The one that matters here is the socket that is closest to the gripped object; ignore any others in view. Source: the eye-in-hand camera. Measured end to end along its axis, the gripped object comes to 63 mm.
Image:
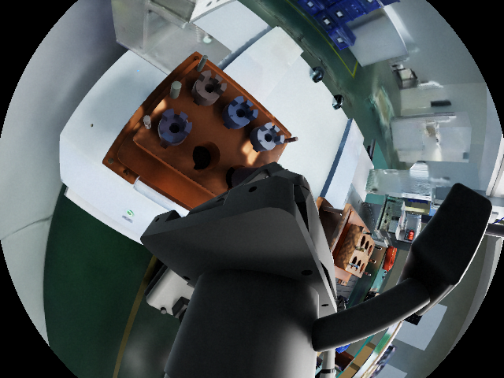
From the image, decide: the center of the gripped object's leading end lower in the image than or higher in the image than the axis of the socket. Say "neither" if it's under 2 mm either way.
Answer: neither
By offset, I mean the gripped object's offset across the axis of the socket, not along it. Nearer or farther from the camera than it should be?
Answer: farther
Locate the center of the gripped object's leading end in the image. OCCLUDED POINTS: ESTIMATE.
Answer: (242, 180)
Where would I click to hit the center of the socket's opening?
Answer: (237, 179)
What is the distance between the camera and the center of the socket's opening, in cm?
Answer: 19.3 cm
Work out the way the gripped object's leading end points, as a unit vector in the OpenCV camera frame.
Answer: [-0.59, -0.11, 0.80]
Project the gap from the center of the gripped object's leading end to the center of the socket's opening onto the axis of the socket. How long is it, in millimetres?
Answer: Can't tell exactly from this far: roughly 0 to 13 mm. A closer look would settle it.
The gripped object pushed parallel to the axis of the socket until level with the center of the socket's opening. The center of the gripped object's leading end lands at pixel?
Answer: (239, 180)
